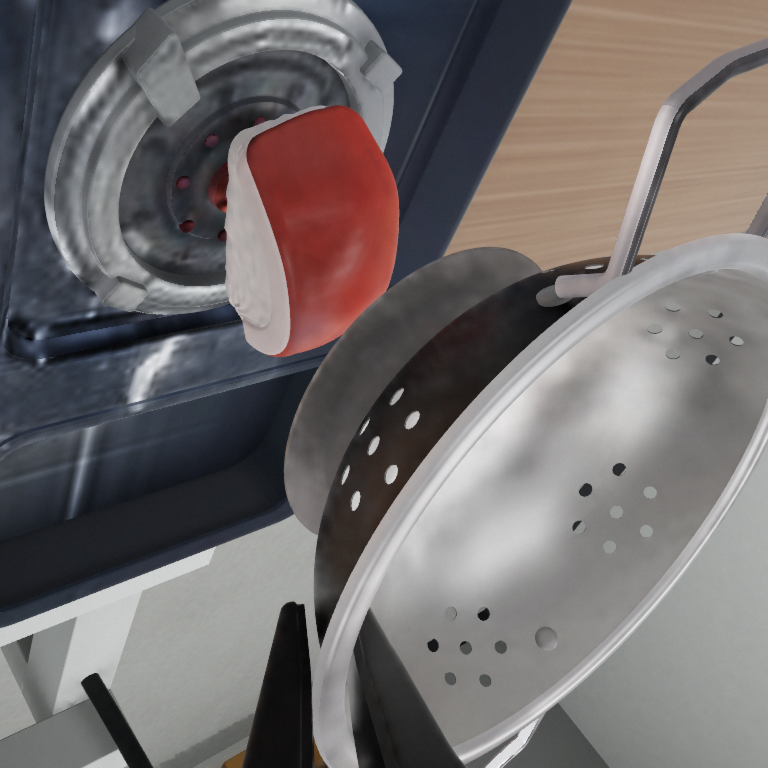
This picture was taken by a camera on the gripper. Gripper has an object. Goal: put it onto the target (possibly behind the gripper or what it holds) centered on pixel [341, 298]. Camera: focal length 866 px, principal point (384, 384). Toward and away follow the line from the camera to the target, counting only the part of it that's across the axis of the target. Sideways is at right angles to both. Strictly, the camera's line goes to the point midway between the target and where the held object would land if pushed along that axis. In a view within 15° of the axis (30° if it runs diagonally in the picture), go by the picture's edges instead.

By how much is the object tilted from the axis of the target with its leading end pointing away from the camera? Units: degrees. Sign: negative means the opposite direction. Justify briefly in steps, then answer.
If it were straight, the object would be seen about 67° from end-on
It's seen about 56° from end-on
Its back end leans 67 - 56 = 11° towards the camera, so its leading end points away from the camera
Answer: 11
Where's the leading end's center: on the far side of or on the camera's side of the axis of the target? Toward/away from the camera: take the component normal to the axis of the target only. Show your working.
Leading end at (428, 402), target at (341, 298)
Gap along the axis ≈ 33.7 mm
Pushed straight on, it lands at (322, 281)
Its miss has a component of 25.2 px towards the camera
Scale that way ≈ 2.78 px/mm
Offset = 25.2 / 2.78 = 9.1 mm
Answer: Camera's side
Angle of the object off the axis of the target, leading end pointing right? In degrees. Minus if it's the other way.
-7
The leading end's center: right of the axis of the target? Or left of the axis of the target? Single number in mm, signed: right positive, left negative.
-0.6
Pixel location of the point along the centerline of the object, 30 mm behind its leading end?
(551, 507)
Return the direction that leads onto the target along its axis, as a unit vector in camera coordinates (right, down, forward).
[-0.58, -0.68, 0.44]
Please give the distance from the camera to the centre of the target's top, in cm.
17.6 cm
